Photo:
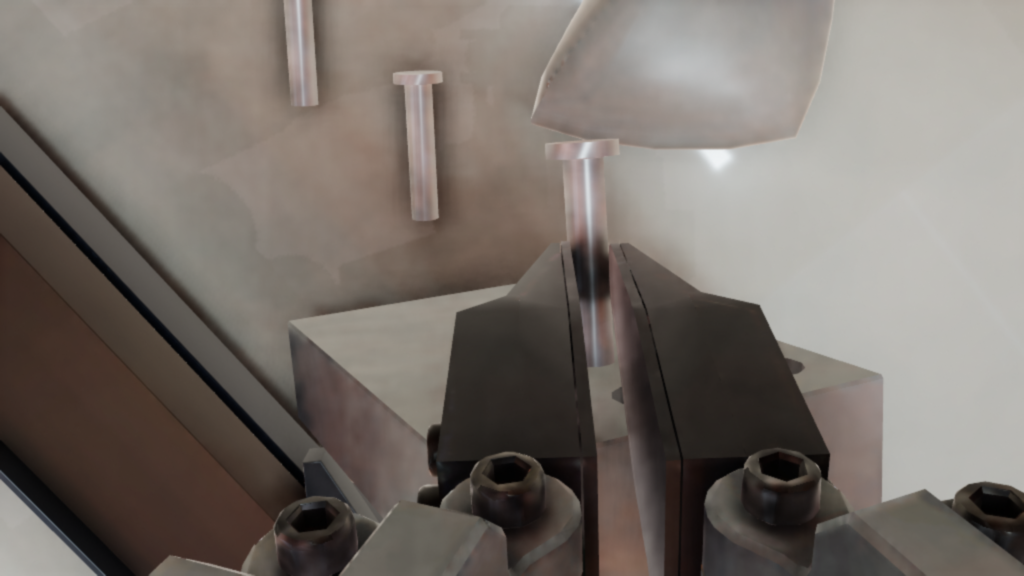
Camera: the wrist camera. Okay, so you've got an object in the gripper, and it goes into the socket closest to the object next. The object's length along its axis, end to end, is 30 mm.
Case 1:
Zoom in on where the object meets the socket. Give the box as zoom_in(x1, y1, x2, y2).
zoom_in(380, 100, 750, 470)
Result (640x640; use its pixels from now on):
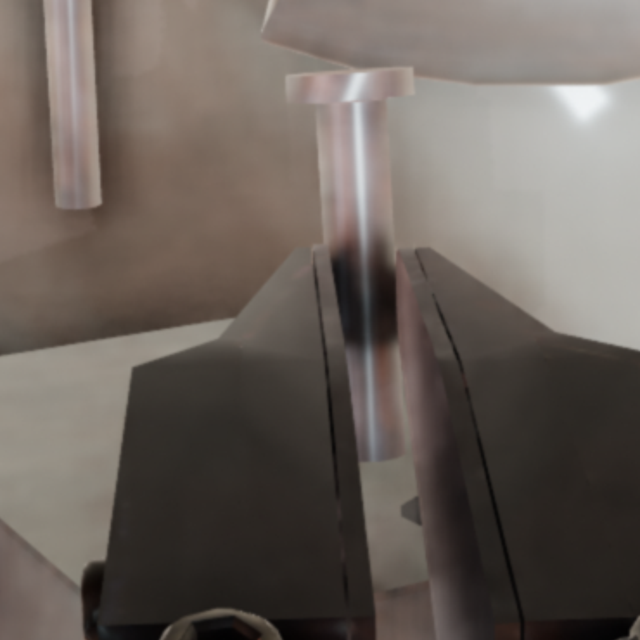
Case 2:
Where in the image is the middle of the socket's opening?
(462, 508)
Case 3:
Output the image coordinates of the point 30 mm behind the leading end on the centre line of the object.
(349, 71)
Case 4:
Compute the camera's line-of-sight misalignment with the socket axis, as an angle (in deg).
71 degrees
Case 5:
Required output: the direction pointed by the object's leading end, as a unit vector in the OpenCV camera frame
[0.07, 0.98, 0.17]
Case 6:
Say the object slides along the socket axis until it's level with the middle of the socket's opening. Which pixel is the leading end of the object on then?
(373, 504)
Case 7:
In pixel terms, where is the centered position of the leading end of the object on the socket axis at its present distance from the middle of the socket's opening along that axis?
(460, 457)
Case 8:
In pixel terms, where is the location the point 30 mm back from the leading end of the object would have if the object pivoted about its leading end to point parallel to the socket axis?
(352, 72)
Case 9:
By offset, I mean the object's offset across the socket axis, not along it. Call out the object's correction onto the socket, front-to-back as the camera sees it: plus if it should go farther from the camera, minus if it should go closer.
-1.8 mm
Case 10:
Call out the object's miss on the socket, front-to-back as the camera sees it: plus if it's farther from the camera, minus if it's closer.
+1.8 mm
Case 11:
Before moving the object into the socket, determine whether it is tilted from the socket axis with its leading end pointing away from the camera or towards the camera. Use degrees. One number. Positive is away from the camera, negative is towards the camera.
-3
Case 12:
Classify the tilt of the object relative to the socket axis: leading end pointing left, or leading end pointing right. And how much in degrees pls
0 degrees
